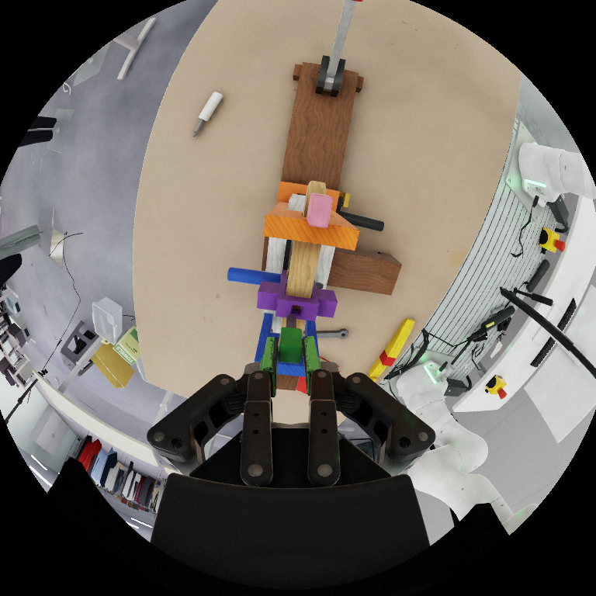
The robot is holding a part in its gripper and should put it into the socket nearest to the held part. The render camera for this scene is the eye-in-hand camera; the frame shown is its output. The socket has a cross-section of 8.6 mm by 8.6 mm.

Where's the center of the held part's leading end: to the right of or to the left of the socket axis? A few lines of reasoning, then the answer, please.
Leading end at (291, 317), socket at (296, 310)
Gap along the axis ≈ 1.1 mm
Pushed straight in, it lands at (291, 316)
Its miss has a component of 5.7 px to the left
Scale that way ≈ 1.14 px/mm
Offset = 5.7 / 1.14 = 5.0 mm
So: left

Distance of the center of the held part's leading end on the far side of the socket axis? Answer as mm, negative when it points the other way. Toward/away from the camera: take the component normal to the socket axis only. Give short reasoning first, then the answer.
Leading end at (291, 317), socket at (296, 310)
Gap along the axis ≈ 1.1 mm
Pushed straight in, it lands at (291, 316)
Its miss has a component of 6.4 px further from the camera
Scale that way ≈ 0.95 px/mm
Offset = 6.4 / 0.95 = 6.7 mm
So: 6.7

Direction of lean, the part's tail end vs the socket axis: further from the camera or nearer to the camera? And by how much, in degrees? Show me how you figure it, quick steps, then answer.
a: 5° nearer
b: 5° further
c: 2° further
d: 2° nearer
Leading end at (291, 317)
50 mm back along its center line: (290, 353)
If it were straight, that would be at (289, 357)
The difference has a component of 4.2 px nearer to the camera
At about 1.03 px/mm, that's 4.2 / 1.03 = 4.1 mm
Its tail end leans asin(4.1 / 50) = 5° that way, so its leading end points further from the camera
So: a
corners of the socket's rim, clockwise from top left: (292, 305), (303, 306), (301, 315), (290, 314)
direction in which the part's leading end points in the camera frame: [-0.02, -0.42, 0.91]
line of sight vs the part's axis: 30°
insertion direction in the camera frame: [0.00, -0.49, 0.87]
